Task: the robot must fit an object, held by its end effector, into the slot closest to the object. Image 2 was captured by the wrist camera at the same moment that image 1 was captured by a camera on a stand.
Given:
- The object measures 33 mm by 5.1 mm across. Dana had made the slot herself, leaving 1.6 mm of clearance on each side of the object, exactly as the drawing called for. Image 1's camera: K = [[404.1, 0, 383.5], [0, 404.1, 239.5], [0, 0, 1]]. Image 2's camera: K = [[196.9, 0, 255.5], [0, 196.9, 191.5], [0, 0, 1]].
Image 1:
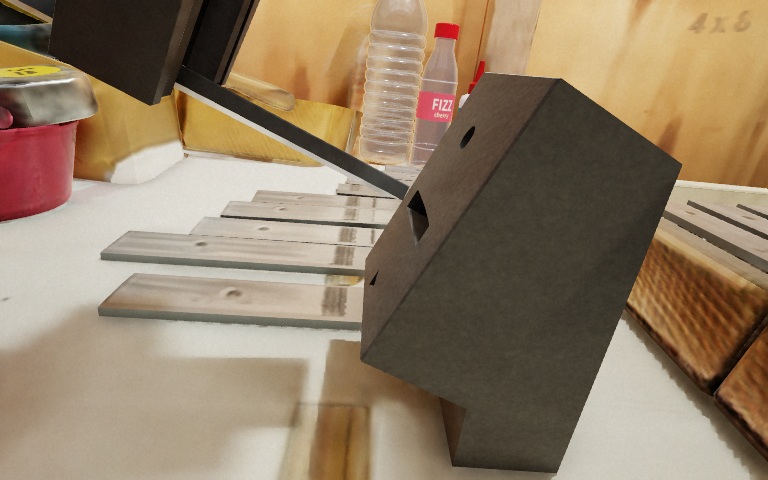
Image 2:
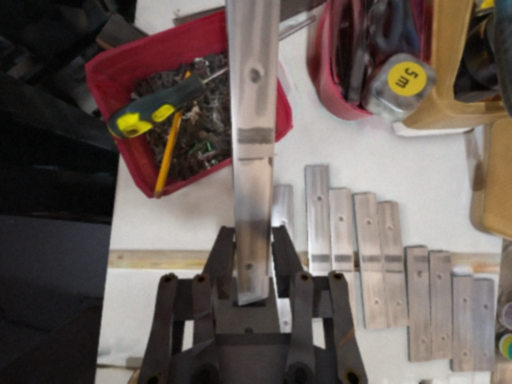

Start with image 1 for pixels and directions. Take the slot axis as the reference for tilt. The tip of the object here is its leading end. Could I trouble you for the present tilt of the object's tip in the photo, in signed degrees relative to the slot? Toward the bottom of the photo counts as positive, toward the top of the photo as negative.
-2°
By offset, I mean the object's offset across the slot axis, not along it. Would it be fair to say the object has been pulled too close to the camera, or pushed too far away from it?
pushed
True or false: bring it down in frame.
True
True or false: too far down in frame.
False
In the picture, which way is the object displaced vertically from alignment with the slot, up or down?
Up
